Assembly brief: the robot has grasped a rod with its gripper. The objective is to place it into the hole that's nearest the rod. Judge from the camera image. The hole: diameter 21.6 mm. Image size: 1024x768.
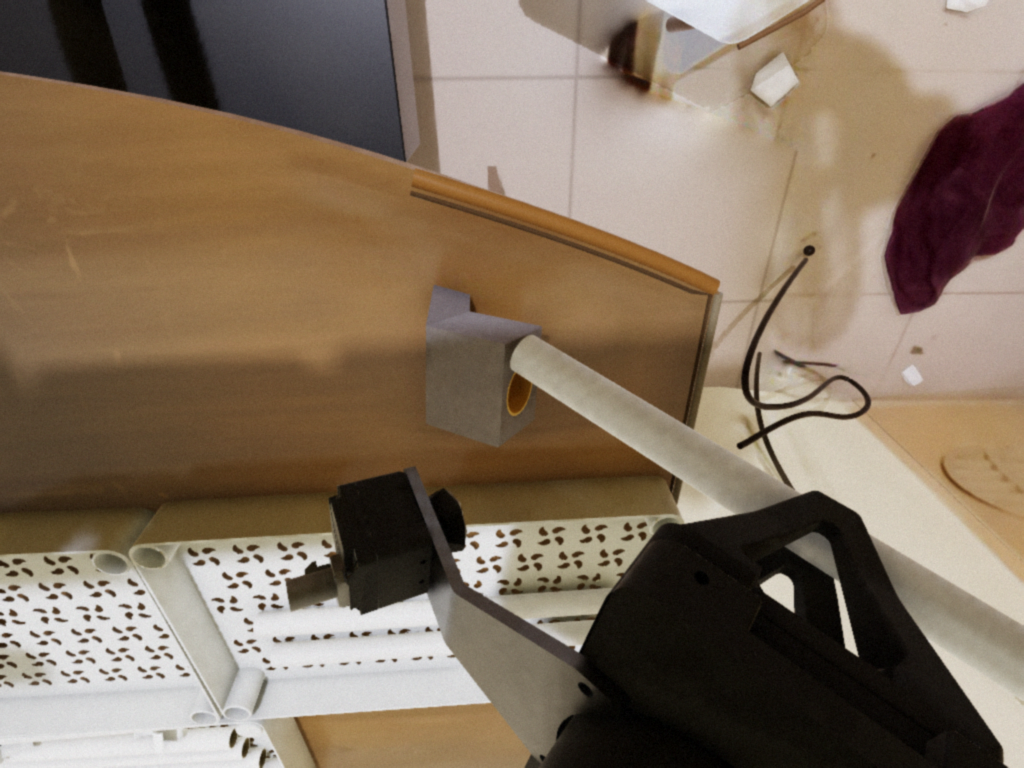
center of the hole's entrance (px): (520, 389)
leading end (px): (523, 353)
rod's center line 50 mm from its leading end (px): (624, 415)
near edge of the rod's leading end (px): (514, 349)
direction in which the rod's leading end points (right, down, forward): [-0.74, -0.49, 0.45]
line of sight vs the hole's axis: 65°
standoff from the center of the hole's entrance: 3.8 mm
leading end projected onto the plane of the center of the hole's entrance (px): (515, 351)
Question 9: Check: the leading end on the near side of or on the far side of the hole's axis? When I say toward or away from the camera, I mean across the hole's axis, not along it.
near side
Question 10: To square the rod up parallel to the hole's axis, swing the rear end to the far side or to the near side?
far side
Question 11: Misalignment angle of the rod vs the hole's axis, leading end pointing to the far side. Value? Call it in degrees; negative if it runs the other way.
3
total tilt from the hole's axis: 17°
